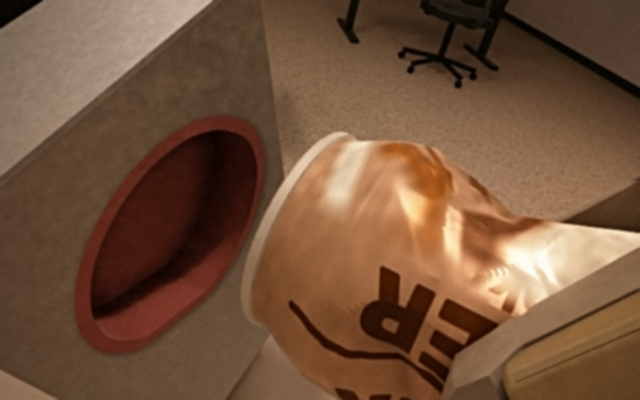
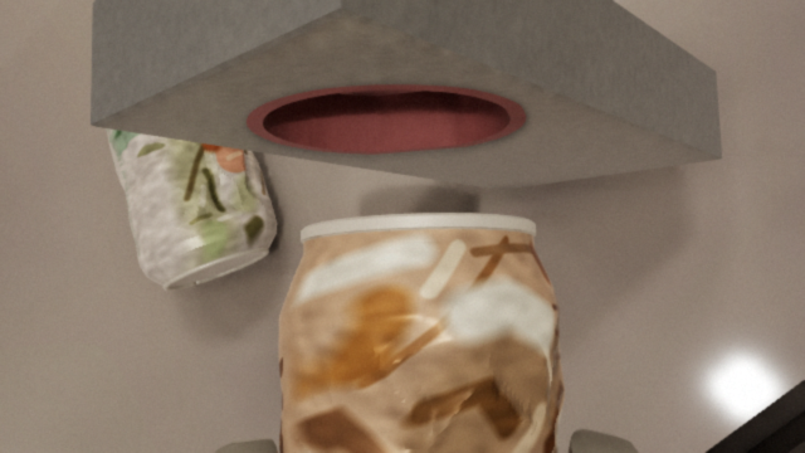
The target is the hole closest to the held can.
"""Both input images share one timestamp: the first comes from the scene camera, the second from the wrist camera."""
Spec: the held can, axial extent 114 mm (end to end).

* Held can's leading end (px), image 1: (302, 227)
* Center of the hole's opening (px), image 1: (187, 236)
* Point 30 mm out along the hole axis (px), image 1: (275, 288)
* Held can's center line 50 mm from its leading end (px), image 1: (483, 318)
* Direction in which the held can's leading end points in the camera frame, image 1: [-0.86, -0.41, 0.32]
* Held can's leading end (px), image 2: (417, 228)
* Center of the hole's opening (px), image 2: (387, 126)
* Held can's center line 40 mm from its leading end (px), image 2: (422, 401)
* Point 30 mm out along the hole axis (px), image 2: (390, 239)
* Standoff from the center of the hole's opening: 29 mm
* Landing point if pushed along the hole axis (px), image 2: (414, 109)
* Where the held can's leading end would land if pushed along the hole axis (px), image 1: (218, 182)
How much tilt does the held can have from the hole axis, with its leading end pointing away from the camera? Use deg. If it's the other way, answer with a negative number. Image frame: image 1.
0
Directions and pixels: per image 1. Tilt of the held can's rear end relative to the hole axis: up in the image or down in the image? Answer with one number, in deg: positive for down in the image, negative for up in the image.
-1
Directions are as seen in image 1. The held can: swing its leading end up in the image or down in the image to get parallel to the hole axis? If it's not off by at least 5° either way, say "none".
none
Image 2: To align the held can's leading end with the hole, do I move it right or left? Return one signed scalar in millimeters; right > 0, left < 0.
-7
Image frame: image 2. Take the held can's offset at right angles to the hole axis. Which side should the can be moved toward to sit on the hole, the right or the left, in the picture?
left
